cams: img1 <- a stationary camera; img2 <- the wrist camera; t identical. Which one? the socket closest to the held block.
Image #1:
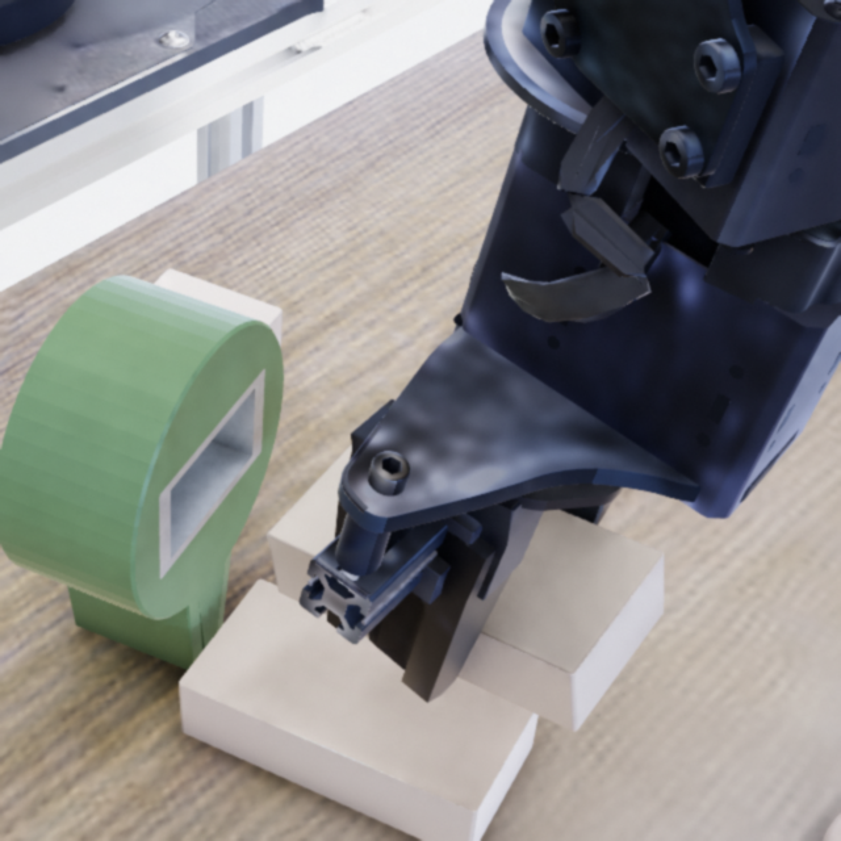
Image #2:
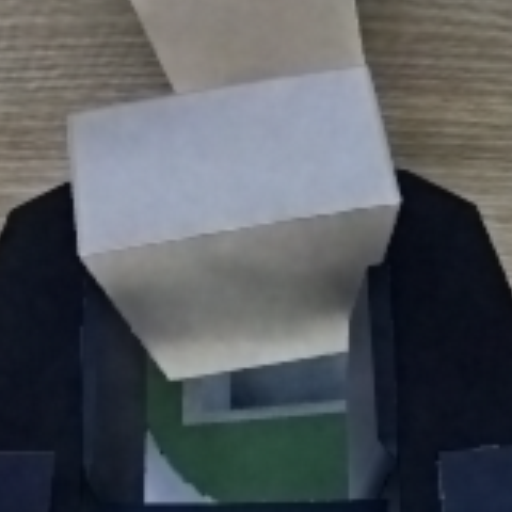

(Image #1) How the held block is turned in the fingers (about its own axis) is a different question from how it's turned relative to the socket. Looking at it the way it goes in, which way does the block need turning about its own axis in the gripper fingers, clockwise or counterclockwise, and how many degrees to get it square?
8.2° clockwise
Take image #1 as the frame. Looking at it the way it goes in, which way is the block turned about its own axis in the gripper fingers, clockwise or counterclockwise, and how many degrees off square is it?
8.2° counterclockwise
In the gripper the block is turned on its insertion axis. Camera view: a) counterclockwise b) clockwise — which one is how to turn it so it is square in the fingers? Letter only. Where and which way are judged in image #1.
b
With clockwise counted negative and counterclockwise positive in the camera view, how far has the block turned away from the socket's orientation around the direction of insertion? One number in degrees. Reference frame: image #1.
+6.9°
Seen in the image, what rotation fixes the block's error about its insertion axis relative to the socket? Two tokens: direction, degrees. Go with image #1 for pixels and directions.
clockwise 6.9
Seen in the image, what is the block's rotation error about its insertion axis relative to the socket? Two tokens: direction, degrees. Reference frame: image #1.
anticlockwise 6.9
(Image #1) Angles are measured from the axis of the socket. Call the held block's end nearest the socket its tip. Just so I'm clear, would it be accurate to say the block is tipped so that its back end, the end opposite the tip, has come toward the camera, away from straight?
Yes
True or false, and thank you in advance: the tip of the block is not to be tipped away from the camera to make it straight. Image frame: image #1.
True
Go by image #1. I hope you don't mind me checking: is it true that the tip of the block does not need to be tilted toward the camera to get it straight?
No
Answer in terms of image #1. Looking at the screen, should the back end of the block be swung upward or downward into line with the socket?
upward
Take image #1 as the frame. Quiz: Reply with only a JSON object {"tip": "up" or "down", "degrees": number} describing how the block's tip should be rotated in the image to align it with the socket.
{"tip": "down", "degrees": 3.0}
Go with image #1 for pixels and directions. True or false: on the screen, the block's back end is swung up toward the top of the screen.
False
